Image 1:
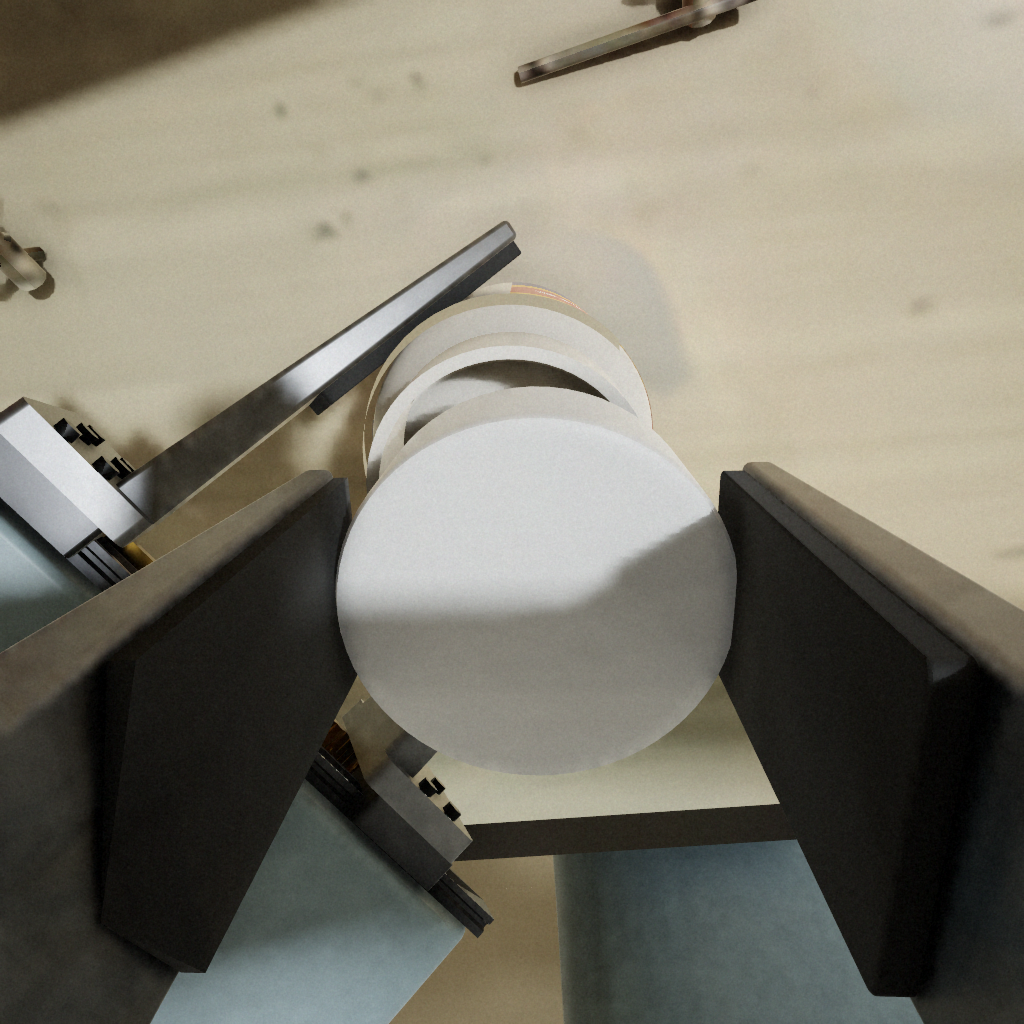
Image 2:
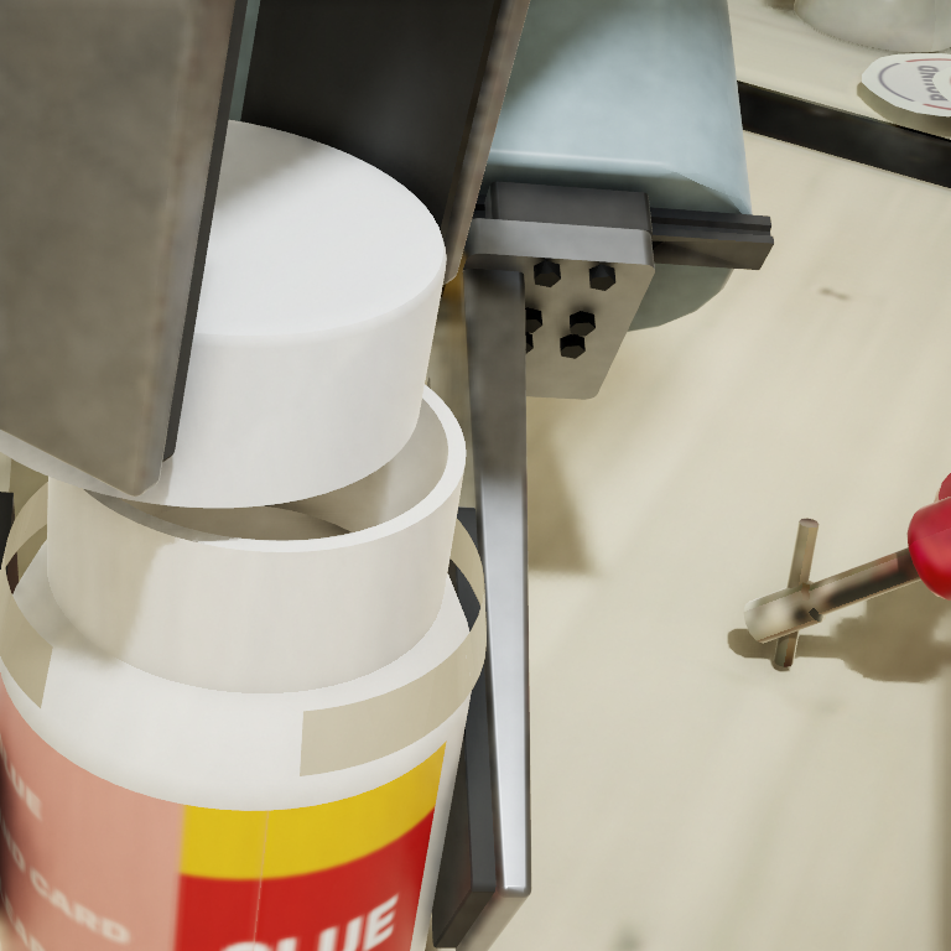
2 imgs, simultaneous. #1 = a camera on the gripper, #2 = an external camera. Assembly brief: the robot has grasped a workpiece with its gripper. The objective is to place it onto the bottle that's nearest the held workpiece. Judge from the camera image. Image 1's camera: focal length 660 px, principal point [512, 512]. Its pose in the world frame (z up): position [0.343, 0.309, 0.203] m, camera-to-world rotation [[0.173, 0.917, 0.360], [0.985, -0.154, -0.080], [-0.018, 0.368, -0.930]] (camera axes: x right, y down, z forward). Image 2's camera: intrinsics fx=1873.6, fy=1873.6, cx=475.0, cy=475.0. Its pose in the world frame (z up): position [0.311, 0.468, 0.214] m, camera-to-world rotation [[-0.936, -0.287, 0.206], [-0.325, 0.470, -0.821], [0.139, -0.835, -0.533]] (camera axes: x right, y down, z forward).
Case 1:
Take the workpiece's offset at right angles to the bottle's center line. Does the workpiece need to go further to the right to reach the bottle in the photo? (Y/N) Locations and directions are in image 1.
N
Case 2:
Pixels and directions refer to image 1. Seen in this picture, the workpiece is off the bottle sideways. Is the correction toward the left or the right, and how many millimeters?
Toward the left, 4 mm
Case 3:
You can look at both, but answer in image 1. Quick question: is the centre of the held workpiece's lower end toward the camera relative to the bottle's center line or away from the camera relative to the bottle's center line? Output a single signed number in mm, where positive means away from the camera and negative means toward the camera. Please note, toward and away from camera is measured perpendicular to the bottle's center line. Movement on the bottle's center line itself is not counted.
8
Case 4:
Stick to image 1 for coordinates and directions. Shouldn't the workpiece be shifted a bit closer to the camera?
Yes
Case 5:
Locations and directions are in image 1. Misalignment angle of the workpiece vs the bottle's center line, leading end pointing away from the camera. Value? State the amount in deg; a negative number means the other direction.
2
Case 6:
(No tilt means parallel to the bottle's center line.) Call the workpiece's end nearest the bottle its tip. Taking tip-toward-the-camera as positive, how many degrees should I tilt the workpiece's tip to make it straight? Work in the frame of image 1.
2 degrees
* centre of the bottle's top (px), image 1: [510, 493]
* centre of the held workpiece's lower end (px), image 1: [535, 554]
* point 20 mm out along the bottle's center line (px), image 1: [507, 545]
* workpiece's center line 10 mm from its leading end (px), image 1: [535, 582]
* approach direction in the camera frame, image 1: [0.02, -0.37, 0.93]
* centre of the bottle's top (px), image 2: [261, 428]
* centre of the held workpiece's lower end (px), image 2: [185, 372]
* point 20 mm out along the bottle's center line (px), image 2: [276, 268]
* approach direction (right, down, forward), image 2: [-0.14, 0.83, 0.53]
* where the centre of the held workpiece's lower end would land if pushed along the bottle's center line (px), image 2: [182, 416]
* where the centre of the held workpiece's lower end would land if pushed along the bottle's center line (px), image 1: [534, 539]
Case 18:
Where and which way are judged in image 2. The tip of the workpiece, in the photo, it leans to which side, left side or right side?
left
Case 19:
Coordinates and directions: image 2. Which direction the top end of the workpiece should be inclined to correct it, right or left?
It should be inclined to the left.
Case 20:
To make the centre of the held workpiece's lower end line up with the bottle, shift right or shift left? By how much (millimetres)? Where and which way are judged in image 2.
9 mm right
